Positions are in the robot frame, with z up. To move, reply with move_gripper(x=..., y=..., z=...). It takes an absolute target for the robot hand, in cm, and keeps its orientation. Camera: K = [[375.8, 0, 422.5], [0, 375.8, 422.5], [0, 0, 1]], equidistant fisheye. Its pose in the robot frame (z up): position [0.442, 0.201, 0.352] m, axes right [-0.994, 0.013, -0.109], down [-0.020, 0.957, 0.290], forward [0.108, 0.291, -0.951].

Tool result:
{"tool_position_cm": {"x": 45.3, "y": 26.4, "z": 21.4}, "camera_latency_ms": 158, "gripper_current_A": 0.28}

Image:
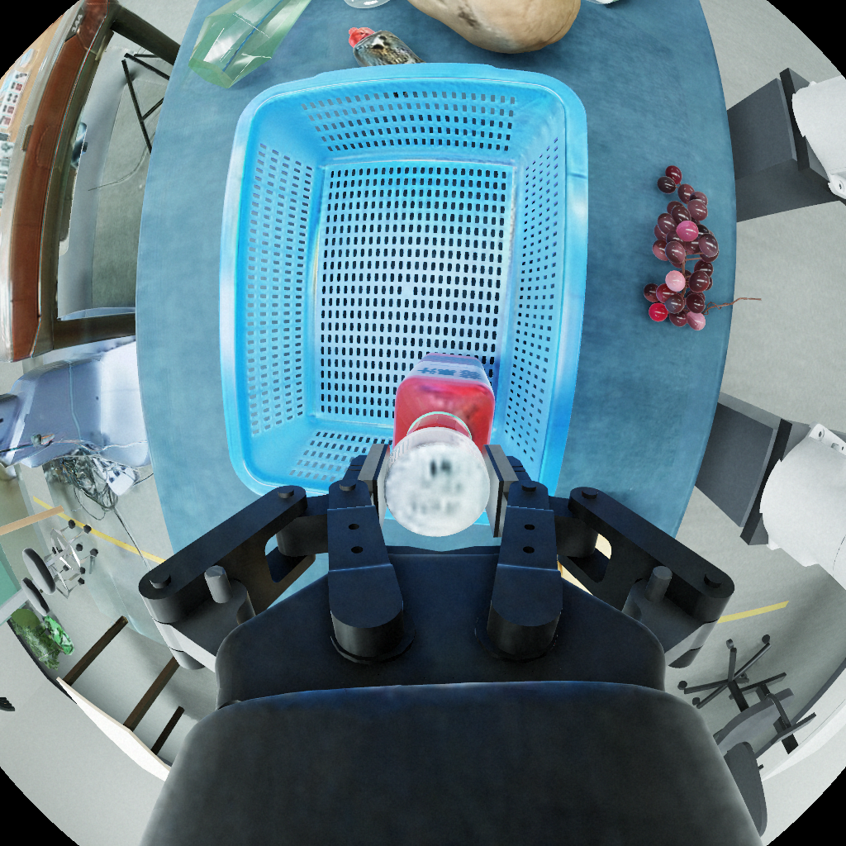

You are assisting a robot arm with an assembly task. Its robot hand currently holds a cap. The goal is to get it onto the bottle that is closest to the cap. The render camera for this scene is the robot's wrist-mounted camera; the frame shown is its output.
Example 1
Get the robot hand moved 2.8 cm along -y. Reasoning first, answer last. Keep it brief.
Now at {"x": 45.3, "y": 26.4, "z": 21.4}
Move by {"x": 0.0, "y": -2.8, "z": 0.0}
x: 45.3 + 0.0 = 45.3
y: 26.4 - 2.8 = 23.6
z: 21.4 + 0.0 = 21.4
Final answer: move_gripper(x=45.3, y=23.6, z=21.4)
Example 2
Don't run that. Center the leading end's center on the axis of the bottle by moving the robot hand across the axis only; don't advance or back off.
move_gripper(x=45.5, y=26.8, z=21.4)
